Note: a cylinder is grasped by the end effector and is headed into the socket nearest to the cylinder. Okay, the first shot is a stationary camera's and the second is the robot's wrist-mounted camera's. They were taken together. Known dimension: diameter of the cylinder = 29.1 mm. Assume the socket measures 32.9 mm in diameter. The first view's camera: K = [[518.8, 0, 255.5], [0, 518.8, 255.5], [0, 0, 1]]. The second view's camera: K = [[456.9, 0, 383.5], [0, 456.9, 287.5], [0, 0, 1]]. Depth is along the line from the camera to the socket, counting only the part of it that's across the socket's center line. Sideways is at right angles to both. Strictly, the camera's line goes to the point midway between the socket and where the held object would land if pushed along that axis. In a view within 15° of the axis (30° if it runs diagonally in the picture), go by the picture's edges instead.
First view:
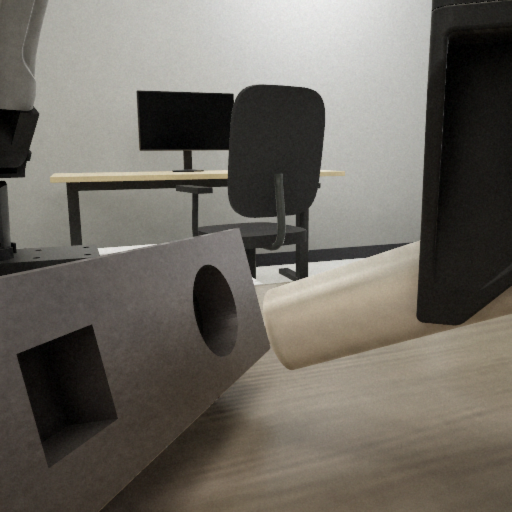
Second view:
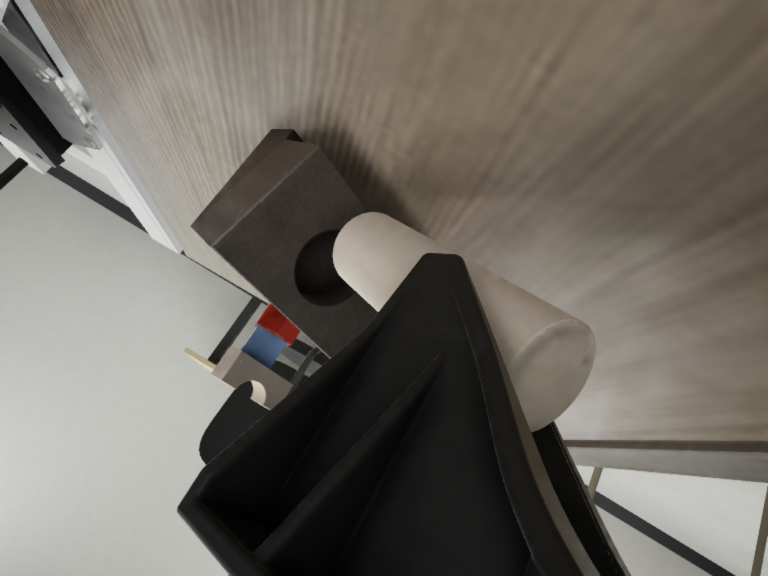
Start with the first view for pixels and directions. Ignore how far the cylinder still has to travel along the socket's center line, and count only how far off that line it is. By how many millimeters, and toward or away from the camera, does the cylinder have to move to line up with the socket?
8 mm toward the camera.
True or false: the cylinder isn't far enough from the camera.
False
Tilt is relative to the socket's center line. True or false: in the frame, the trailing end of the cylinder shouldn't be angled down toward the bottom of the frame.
False
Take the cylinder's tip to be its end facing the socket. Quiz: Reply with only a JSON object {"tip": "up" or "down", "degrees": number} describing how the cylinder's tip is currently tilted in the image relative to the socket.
{"tip": "down", "degrees": 5}
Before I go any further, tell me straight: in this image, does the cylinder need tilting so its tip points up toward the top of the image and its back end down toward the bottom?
Yes
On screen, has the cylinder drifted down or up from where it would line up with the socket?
Down
